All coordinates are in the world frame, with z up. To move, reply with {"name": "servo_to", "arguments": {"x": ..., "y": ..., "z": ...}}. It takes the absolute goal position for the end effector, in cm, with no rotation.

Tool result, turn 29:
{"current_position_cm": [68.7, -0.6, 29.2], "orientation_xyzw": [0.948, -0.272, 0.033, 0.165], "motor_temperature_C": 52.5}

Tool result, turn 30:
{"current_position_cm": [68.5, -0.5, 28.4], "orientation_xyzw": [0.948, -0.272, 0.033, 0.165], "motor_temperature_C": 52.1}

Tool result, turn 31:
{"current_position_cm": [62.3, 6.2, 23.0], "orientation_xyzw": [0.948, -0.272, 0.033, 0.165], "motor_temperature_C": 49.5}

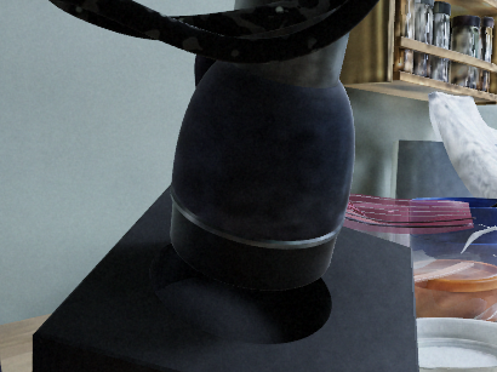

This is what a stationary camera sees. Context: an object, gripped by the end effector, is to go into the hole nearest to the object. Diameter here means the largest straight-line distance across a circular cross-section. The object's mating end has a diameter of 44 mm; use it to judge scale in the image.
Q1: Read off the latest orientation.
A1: [0.948, -0.272, 0.033, 0.165]
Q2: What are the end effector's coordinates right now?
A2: [62.3, 6.2, 23.0]
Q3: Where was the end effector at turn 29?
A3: [68.7, -0.6, 29.2]
